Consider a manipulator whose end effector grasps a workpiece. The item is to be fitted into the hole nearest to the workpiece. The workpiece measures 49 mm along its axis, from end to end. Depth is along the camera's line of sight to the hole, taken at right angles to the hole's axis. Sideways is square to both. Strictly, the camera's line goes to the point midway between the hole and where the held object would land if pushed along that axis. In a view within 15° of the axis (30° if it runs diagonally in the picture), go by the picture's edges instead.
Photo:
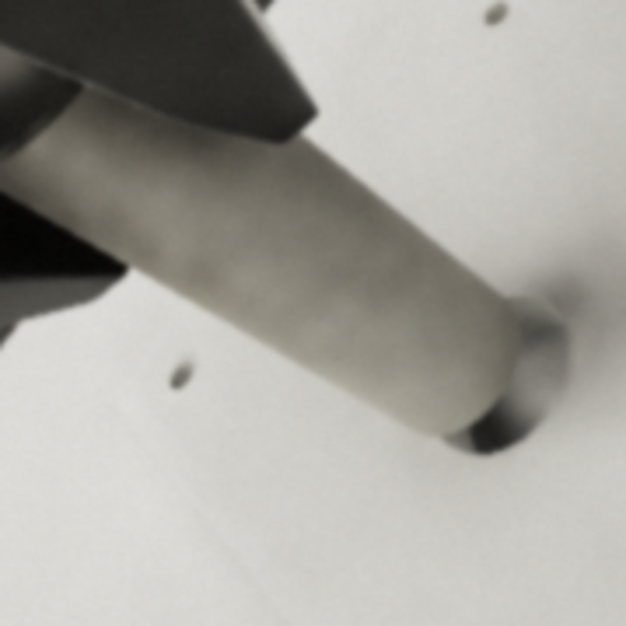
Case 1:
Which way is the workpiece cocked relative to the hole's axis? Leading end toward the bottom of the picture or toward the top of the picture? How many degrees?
1° down
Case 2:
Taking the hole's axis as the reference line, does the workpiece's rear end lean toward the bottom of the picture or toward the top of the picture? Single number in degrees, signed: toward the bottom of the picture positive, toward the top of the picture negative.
-1
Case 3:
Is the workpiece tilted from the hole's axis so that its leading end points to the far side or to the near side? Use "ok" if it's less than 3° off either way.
ok
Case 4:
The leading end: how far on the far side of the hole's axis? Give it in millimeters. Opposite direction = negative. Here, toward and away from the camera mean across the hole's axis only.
+1.7
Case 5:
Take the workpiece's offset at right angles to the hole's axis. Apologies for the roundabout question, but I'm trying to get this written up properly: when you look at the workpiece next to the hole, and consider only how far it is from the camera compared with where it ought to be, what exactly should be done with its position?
Move it closer to the camera
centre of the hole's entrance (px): (497,371)
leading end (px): (457,362)
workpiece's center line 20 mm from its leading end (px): (321,268)
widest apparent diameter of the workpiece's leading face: 163 px
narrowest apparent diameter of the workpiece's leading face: 111 px
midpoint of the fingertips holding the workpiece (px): (180,186)
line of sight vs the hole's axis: 43°
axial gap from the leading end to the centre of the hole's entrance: 3.9 mm
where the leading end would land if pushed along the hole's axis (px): (480,377)
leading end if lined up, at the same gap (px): (475,356)
